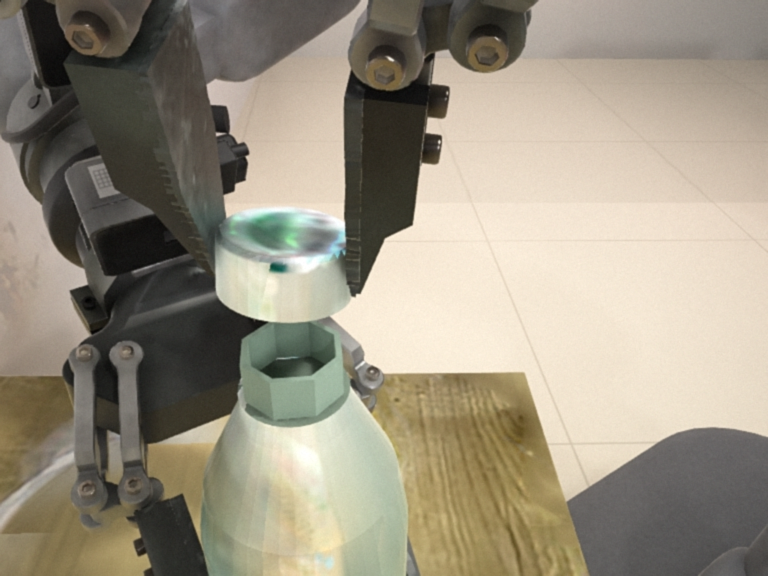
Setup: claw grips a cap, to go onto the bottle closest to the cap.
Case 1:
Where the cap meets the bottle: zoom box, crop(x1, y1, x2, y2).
crop(100, 180, 370, 450)
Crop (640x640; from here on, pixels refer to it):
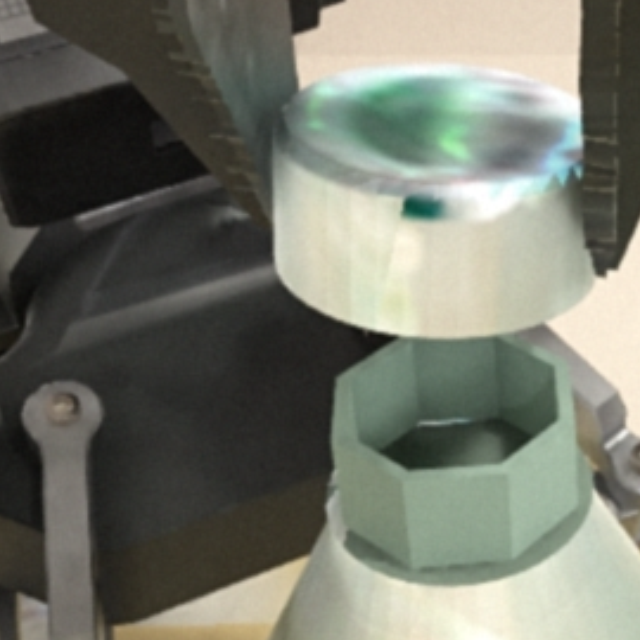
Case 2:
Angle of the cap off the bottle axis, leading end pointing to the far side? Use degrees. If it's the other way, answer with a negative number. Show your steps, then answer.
Leading end at (439, 261)
10 mm back along its center line: (443, 164)
If it were straight, that would be at (431, 169)
The difference has a component of 5.7 px to the far side
At about 5.54 px/mm, that's 5.7 / 5.54 = 1.0 mm
Its top leans asin(1.0 / 10) = 6° that way, so its leading end points to the near side
Final answer: -6
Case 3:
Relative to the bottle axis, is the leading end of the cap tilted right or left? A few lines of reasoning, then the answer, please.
Leading end at (439, 261)
10 mm back along its center line: (443, 164)
If it were straight, that would be at (431, 169)
The difference has a component of 12.1 px right
At about 11.13 px/mm, that's 12.1 / 11.13 = 1.1 mm
Its top leans asin(1.1 / 10) = 6° that way, so its leading end points left
Final answer: left
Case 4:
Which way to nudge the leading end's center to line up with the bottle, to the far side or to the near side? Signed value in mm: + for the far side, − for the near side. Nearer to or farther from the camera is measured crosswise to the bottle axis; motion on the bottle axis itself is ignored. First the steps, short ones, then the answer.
Leading end at (439, 261), bottle at (453, 398)
Gap along the axis ≈ 16.0 mm
Pushed straight on, it lands at (450, 394)
Its miss has a component of 4.1 px to the far side
Scale that way ≈ 6.27 px/mm
Offset = 4.1 / 6.27 = 0.7 mm
Final answer: -0.7
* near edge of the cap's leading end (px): (447, 344)
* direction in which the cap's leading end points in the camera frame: [-0.10, 0.89, 0.45]
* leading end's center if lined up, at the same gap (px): (442, 265)
